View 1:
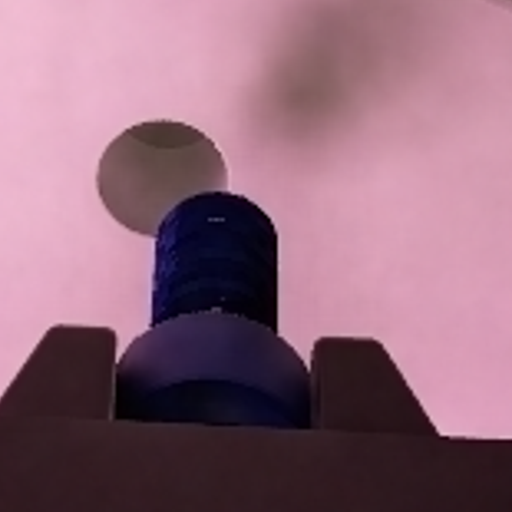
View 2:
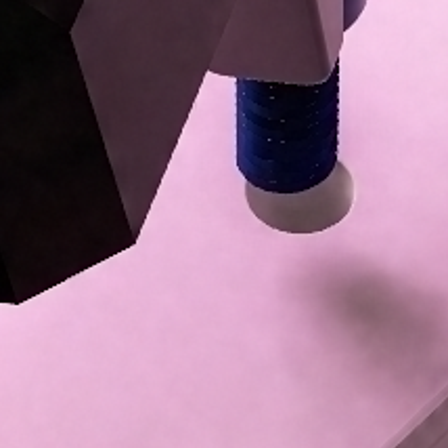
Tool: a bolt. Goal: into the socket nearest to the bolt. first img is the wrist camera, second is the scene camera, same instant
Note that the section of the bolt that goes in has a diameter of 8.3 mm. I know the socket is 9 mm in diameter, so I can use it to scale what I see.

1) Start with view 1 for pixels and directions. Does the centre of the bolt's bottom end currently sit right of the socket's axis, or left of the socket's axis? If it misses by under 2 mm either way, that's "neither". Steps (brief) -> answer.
Leading end at (216, 241), socket at (162, 180)
Gap along the axis ≈ 8.5 mm
Pushed straight in, it lands at (218, 183)
Its miss has a component of 55.8 px right
Scale that way ≈ 14.27 px/mm
Offset = 55.8 / 14.27 = 3.9 mm
Answer: right
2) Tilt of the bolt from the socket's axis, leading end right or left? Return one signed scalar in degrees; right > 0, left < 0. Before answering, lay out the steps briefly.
Leading end at (216, 241)
20 mm back along its center line: (208, 395)
If it were straight, that would be at (211, 395)
The difference has a component of 3.2 px left
At about 16.29 px/mm, that's 3.2 / 16.29 = 0.2 mm
Its tail end leans asin(0.2 / 20) = 1° that way, so its leading end points right
Answer: +1
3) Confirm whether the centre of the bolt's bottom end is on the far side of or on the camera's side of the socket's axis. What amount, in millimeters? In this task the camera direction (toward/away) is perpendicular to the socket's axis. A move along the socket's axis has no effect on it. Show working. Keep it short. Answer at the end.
View 1: leading end at (216, 241), socket at (162, 180)
View 2: leading end at (286, 158), socket at (300, 190)
Let g be the gap along the axis, d the offset away from view 1's camera, and s the offset to the right in view 1
s ≈ 3.9 mm
In view 1 it looks 3.9 mm out along the axis: 0.45 g + 0.89 d - 0.02 s = 3.9
In view 2 it looks 2.5 mm out along the axis: 0.64 g + 0.21 d - 0.74 s = 2.5
Solving: g = 8.3 mm, d = 0.3 mm
Answer: far side, 0.3 mm
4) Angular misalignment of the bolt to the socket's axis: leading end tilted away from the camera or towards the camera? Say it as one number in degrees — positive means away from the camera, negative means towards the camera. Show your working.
If it were straight, the bolt would be seen about 28° from end-on
It's seen about 28° from end-on
Its tail end leans 28 - 28 = 0°
Answer: 0
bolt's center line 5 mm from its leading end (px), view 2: (287, 118)
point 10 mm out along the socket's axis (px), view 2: (301, 111)
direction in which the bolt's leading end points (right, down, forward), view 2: [0.00, 0.61, 0.79]
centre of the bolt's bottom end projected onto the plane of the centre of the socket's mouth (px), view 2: (285, 224)
